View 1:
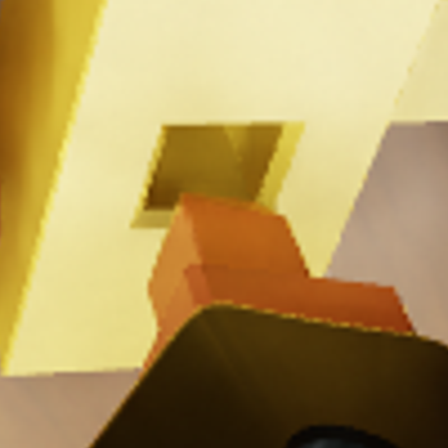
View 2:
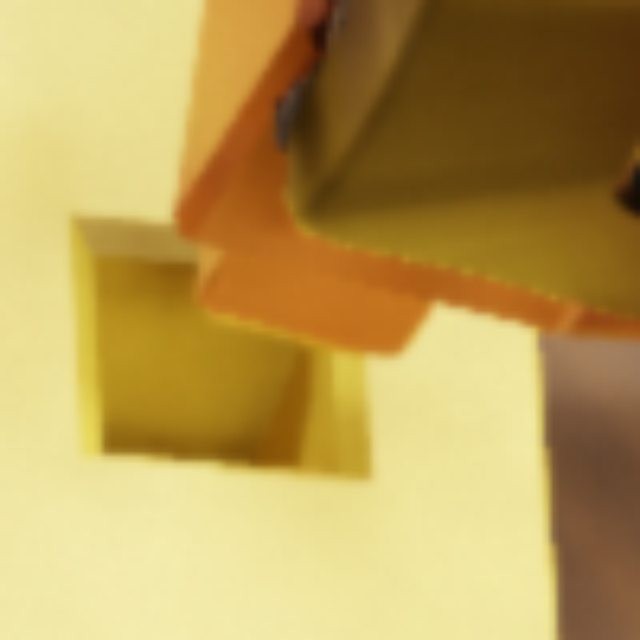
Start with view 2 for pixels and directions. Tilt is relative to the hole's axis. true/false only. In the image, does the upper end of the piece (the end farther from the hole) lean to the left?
false
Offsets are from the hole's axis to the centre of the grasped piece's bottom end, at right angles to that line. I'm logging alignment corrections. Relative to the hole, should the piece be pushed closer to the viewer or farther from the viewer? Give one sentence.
It should be pushed closer to the viewer.
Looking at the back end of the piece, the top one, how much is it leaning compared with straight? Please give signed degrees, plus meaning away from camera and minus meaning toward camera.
-7°
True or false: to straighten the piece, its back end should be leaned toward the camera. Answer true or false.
false
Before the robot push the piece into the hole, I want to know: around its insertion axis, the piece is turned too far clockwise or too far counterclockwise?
Too far clockwise
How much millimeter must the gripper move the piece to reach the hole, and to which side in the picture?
1.3 mm to the left
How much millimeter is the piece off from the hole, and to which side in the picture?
1.3 mm to the right
